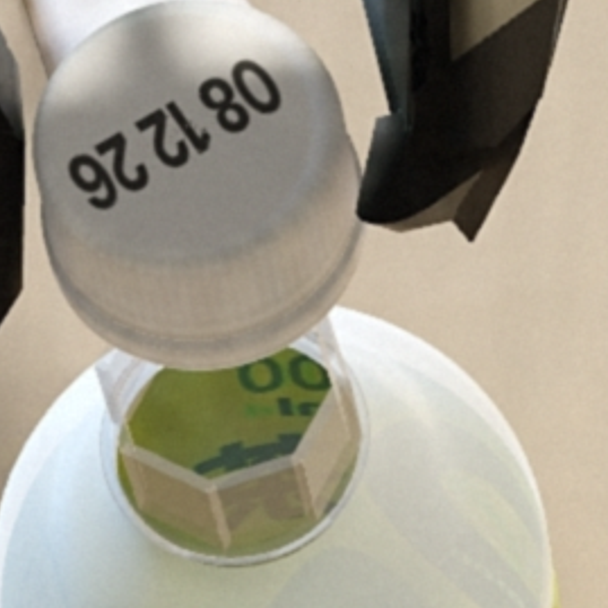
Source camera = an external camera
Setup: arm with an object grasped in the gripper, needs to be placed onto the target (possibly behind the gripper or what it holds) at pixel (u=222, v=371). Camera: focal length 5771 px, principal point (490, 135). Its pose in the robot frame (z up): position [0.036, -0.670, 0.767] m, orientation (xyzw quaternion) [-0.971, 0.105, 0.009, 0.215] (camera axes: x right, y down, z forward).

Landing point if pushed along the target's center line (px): (238, 345)
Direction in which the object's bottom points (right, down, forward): [0.06, 0.48, 0.88]
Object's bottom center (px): (208, 229)

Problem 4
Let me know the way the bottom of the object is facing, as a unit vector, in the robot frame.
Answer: [-0.02, -0.07, -1.00]
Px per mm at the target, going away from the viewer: 8.8

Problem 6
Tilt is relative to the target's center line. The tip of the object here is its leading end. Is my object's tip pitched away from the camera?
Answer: No.

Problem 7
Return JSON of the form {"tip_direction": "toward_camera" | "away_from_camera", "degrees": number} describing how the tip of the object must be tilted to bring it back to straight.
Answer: {"tip_direction": "away_from_camera", "degrees": 4}
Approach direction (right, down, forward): [0.06, 0.42, 0.91]

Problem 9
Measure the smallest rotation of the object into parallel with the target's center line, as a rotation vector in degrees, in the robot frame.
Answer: [4, -1, 0]

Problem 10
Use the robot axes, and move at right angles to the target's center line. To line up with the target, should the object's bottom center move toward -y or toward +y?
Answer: -y

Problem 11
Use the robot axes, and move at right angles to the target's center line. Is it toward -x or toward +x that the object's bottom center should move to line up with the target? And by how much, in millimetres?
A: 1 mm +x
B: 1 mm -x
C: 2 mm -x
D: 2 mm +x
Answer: C

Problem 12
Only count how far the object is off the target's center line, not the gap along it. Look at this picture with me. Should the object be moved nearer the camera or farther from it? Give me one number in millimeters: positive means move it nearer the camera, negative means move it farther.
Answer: +2 mm

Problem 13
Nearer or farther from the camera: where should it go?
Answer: nearer
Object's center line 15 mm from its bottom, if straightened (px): (191, 167)
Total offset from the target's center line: 3 mm
